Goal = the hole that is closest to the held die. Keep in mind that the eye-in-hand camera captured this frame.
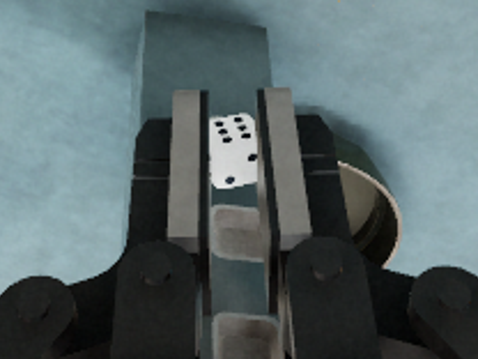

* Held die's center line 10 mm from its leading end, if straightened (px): (244, 138)
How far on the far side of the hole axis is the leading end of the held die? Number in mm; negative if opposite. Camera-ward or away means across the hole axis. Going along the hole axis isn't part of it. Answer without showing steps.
-4.3
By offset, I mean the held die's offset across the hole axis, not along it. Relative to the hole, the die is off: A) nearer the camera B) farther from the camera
A
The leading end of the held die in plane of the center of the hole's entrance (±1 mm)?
No
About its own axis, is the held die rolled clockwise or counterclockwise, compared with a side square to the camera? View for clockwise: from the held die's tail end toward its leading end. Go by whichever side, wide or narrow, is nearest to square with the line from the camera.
Counterclockwise
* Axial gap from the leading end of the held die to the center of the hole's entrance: 22.1 mm
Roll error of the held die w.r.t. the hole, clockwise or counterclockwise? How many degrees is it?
Counterclockwise, 14.4 degrees
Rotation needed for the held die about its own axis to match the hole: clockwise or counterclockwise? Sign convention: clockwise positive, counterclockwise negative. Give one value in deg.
14.4
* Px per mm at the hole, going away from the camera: 3.5
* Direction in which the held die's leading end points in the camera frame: [0.03, 0.83, 0.55]
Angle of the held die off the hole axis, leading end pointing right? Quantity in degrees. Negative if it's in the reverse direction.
14.2
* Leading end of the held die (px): (233, 171)
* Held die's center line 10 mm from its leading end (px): (232, 133)
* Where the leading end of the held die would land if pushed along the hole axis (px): (211, 237)
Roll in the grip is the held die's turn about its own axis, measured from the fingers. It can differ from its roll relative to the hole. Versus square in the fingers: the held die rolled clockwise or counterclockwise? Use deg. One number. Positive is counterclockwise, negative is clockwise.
15.3
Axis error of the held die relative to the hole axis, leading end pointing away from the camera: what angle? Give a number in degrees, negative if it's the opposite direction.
-2.9
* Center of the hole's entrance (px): (242, 232)
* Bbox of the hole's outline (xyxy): [214, 207, 271, 259]
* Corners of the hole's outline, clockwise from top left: (214, 207), (267, 213), (271, 259), (215, 253)
